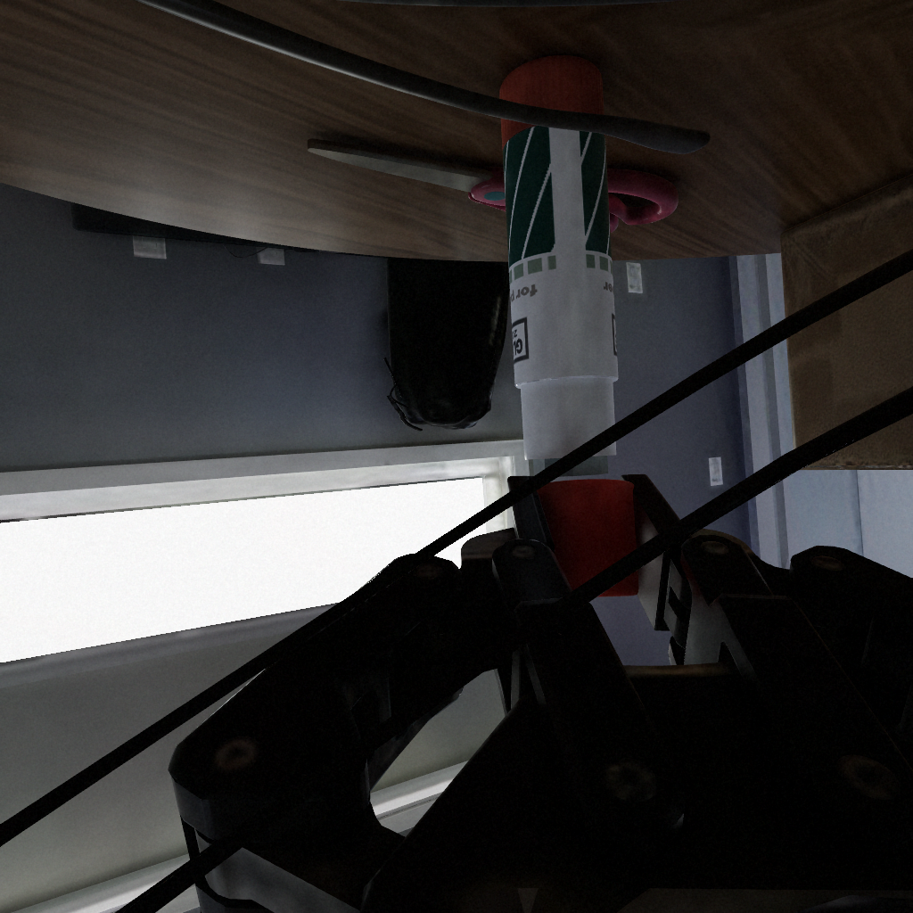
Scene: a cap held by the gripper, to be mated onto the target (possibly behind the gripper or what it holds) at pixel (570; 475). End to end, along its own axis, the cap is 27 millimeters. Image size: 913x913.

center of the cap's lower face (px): (579, 487)
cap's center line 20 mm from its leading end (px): (584, 568)
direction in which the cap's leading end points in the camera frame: [-0.02, -0.98, 0.20]
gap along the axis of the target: 3 mm
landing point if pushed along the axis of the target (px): (578, 475)
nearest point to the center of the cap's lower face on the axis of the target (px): (571, 486)
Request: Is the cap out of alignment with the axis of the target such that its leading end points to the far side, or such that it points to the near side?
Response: far side
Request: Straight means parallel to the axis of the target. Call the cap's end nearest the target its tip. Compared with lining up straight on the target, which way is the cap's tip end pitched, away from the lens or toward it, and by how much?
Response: Away from the lens, 11°
